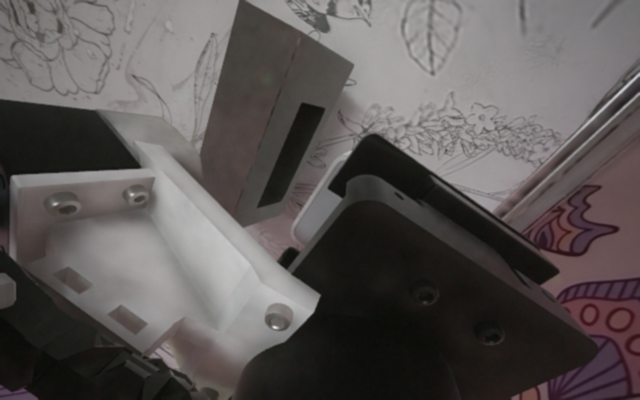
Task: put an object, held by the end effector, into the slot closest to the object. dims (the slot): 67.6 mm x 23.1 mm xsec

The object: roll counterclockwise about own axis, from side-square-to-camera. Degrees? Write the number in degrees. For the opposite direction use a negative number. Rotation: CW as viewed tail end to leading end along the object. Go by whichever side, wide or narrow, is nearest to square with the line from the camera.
26
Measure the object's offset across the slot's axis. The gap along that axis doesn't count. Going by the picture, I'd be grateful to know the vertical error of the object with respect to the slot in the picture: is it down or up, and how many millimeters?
Down, 3.8 mm
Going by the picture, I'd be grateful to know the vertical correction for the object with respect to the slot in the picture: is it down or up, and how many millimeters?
Up, 3.8 mm
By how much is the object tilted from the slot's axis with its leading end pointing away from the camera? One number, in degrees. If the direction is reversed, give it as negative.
-13
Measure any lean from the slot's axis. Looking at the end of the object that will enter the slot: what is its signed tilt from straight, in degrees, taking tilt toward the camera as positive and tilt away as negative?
13°
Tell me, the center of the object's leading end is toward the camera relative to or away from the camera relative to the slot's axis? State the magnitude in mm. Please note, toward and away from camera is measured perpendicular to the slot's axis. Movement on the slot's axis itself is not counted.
away, 18.5 mm
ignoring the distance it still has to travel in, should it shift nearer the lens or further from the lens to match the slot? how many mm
nearer the lens, 18.5 mm
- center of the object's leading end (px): (317, 191)
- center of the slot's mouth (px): (289, 160)
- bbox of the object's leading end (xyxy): [287, 149, 348, 231]
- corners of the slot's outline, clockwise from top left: (301, 102), (326, 108), (281, 201), (256, 208)
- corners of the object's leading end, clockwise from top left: (337, 153), (348, 149), (302, 218), (287, 231)
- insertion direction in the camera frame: [-0.72, -0.61, 0.34]
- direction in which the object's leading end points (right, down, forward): [-0.78, -0.61, 0.12]
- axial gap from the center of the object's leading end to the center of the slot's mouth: 18.0 mm
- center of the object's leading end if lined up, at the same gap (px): (311, 178)
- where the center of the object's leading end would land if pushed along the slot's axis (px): (297, 174)
